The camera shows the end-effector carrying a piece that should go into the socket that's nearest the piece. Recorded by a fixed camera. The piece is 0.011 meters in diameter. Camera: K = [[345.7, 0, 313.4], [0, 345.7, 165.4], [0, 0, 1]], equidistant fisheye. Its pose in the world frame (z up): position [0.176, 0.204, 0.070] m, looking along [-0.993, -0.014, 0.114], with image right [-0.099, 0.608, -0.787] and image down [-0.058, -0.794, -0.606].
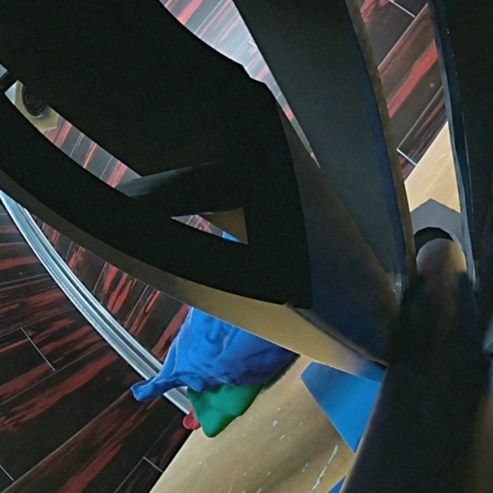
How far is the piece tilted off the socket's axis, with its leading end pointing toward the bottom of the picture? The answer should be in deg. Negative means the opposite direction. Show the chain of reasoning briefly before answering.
Leading end at (440, 261)
30 mm back along its center line: (440, 317)
If it were straight, that would be at (458, 278)
The difference has a component of 39.5 px toward the bottom of the picture
At about 6.97 px/mm, that's 39.5 / 6.97 = 5.7 mm
Its tail end leans asin(5.7 / 30) = 11° that way, so its leading end points toward the top of the picture
So: -11

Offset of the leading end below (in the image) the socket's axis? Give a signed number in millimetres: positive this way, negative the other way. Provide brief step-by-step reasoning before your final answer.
Leading end at (440, 261), socket at (433, 255)
Gap along the axis ≈ 9.3 mm
Pushed straight in, it lands at (437, 258)
Its miss has a component of 2.8 px toward the bottom of the picture
Scale that way ≈ 3.99 px/mm
Offset = 2.8 / 3.99 = 0.7 mm
So: 0.7

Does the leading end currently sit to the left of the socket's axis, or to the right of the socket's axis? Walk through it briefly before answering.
Leading end at (440, 261), socket at (433, 255)
Gap along the axis ≈ 9.3 mm
Pushed straight in, it lands at (437, 258)
Its miss has a component of 3.8 px to the right
Scale that way ≈ 3.96 px/mm
Offset = 3.8 / 3.96 = 1.0 mm
So: right

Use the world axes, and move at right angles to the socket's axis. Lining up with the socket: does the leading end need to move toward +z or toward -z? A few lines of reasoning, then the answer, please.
Move to the right ≈ -1.0 mm, along [0.18, 0.63, -0.76]
Move toward the bottom of the picture ≈ -0.7 mm, along [0.14, -0.78, -0.62]
z: -1.0 × -0.76 + -0.7 × -0.62 = 1.2 mm
So: +z

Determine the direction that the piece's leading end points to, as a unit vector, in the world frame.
[-0.97, 0.20, -0.16]

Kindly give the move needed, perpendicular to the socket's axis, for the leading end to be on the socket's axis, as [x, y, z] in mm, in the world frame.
[-0.3, -0.1, 1.2]

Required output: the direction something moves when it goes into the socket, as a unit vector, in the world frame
[-0.97, 0.00, -0.22]

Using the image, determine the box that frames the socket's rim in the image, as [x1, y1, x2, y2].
[404, 226, 462, 284]

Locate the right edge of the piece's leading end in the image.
(464, 260)

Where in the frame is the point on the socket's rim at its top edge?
(432, 225)

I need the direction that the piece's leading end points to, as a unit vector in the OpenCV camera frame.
[0.34, 0.00, 0.94]
